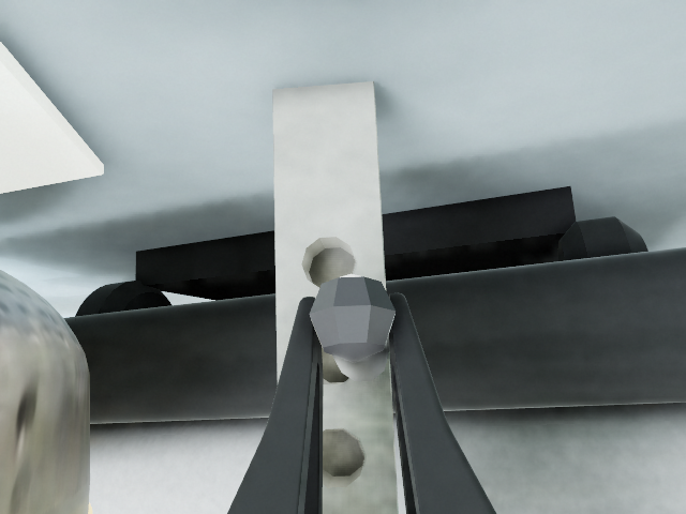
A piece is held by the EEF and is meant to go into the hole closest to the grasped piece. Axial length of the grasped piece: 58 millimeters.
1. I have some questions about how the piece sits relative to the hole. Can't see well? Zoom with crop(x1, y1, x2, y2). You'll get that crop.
crop(260, 270, 450, 460)
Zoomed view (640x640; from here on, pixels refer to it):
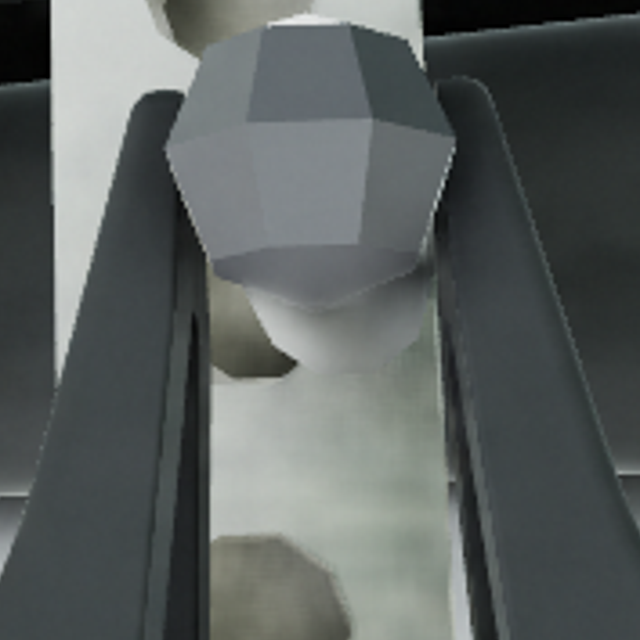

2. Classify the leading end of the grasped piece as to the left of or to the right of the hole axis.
right

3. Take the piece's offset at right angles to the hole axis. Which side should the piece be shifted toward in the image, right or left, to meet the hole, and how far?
Left, 9.8 mm

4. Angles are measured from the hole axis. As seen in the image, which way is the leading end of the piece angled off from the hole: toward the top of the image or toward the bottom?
bottom

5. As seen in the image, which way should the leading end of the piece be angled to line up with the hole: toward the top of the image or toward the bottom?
top

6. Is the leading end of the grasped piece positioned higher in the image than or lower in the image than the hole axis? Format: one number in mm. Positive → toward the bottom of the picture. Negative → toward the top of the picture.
-0.2

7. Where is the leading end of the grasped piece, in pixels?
(343, 288)

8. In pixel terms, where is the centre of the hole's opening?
(241, 292)

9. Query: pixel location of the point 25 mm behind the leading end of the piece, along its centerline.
(331, 232)

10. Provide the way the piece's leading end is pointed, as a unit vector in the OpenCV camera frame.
[0.07, 0.35, 0.94]

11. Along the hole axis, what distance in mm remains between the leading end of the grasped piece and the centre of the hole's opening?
Hard to tell from nearly end-on: about 0 to 18 mm. A side view would help.

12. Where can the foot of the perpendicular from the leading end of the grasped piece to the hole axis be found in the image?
(235, 291)

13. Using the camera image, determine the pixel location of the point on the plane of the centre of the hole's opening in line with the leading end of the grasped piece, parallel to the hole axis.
(346, 289)
